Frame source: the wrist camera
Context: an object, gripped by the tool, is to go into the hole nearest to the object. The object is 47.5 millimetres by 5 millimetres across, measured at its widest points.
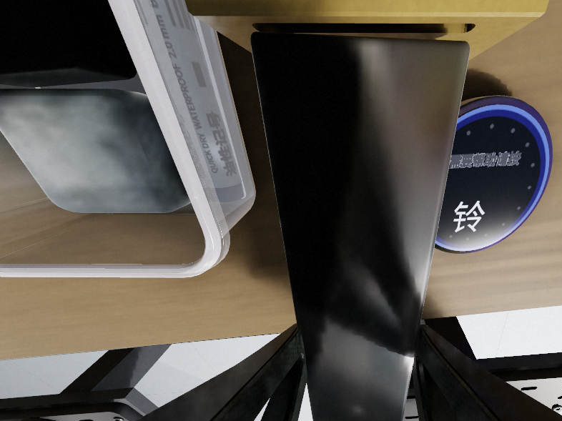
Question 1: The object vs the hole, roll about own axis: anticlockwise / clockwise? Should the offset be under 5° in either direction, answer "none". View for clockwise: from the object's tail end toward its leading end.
none
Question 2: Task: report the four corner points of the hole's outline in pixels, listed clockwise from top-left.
(248,22), (478,23), (467,33), (259,32)
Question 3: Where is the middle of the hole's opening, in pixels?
(364,28)
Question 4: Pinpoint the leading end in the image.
(362,38)
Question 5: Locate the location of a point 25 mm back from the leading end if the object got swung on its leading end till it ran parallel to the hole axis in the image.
(363,164)
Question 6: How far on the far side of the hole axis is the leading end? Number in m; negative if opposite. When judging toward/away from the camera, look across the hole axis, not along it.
-0.003
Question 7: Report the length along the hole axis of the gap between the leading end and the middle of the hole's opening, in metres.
0.002
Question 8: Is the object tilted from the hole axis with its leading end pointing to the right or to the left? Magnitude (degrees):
1° right
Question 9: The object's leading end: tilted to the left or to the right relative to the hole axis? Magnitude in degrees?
1° right
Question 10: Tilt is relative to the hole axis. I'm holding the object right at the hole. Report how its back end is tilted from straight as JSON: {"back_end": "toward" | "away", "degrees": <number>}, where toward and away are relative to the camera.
{"back_end": "toward", "degrees": 4}
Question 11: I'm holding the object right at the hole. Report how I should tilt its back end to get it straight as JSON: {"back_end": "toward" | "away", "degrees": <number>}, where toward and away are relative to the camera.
{"back_end": "away", "degrees": 4}
